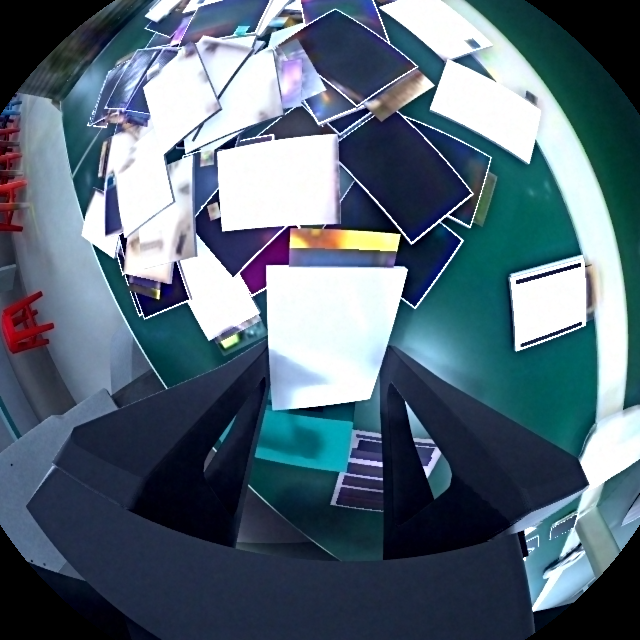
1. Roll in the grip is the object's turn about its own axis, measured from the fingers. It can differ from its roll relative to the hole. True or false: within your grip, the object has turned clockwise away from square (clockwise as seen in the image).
False
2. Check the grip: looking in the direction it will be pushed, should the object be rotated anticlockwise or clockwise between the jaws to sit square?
It should be rotated clockwise between the jaws.
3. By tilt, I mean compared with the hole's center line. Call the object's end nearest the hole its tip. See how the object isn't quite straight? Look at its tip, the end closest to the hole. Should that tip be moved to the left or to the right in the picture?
Right
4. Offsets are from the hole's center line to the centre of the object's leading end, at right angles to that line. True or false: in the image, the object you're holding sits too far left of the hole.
False
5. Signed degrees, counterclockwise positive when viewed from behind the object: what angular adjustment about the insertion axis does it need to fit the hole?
-22
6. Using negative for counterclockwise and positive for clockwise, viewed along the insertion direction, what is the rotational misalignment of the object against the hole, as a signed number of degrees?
-22°
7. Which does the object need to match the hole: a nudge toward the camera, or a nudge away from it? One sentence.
It needs a nudge away from the camera.
